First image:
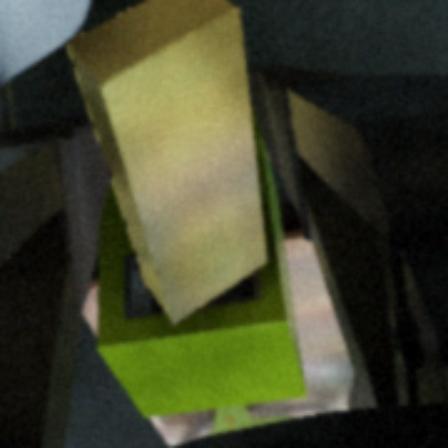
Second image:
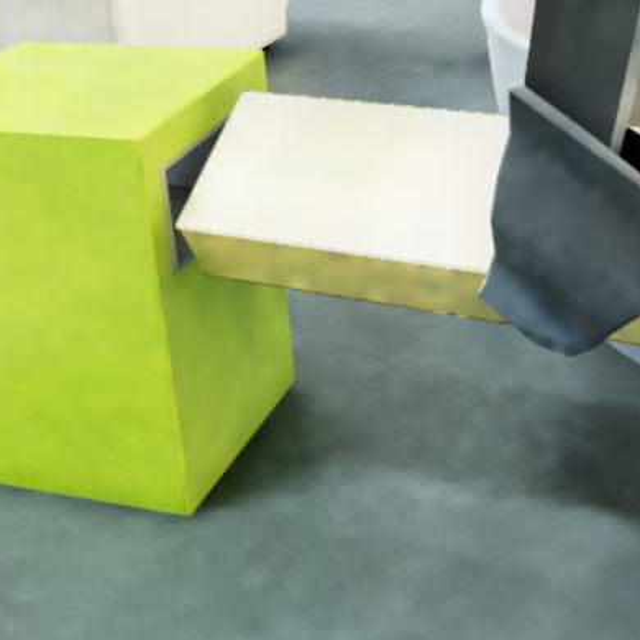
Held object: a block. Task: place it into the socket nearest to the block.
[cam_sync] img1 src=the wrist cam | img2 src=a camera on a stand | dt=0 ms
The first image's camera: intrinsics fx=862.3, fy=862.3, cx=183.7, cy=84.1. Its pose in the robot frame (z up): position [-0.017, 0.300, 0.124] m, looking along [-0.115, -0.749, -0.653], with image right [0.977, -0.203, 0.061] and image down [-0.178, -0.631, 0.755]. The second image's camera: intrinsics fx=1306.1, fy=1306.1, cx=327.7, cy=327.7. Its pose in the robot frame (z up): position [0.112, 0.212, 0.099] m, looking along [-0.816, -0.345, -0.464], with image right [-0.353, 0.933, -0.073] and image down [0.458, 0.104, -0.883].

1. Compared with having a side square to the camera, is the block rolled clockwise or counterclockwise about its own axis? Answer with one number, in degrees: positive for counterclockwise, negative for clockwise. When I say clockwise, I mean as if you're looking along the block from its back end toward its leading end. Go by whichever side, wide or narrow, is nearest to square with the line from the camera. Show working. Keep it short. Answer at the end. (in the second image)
Across its leading end, its midline runs from (188, 252) to (254, 115)
Square to the camera, that would run from (212, 269) to (232, 93)
So it's rolled about 36° clockwise
Answer: -36
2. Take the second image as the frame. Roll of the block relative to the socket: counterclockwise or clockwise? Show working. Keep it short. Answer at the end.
Across its leading end, its midline runs from (188, 252) to (254, 115)
Matched to the socket, that would run from (176, 214) to (263, 152)
So it's rolled about 30° counterclockwise
Answer: counterclockwise
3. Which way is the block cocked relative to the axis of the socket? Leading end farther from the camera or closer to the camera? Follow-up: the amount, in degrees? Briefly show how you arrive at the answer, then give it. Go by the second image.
Leading end at (222, 181)
30 mm back along its center line: (423, 207)
If it were straight, that would be at (429, 196)
The difference has a component of 4.2 px closer to the camera
At about 2.17 px/mm, that's 4.2 / 2.17 = 1.9 mm
Its back end leans asin(1.9 / 30) = 4° that way, so its leading end points farther from the camera
Answer: 4 degrees farther
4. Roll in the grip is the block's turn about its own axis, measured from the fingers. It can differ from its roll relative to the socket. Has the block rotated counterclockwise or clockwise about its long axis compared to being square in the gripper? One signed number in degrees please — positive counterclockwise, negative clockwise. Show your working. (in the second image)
Across its leading end, its midline runs from (188, 252) to (254, 115)
Square in the fingers, that would run from (177, 218) to (262, 149)
So it's rolled about 28° counterclockwise
Answer: 28
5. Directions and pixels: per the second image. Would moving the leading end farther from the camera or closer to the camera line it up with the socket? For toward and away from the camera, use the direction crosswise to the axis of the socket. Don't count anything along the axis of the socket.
farther
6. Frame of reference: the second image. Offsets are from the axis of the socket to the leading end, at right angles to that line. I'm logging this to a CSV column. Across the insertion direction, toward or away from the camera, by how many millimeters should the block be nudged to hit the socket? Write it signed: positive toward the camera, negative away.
-4.6
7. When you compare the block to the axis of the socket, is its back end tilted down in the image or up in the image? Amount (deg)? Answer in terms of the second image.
3 degrees down
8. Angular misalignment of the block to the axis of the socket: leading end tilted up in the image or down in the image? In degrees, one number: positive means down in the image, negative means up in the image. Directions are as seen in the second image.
-3
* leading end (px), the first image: (207, 275)
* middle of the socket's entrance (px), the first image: (191, 277)
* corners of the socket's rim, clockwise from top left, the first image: (131, 258), (248, 240), (254, 297), (131, 315)
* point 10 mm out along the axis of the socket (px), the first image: (181, 255)
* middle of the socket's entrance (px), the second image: (214, 182)
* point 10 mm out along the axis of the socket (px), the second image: (278, 187)
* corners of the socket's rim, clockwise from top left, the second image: (165, 170), (247, 106), (256, 193), (178, 266)
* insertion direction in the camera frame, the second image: [-0.93, -0.10, 0.34]
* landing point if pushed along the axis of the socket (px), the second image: (200, 180)
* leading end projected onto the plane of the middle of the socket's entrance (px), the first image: (210, 282)
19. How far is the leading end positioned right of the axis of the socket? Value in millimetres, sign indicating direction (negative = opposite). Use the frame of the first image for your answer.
3.4
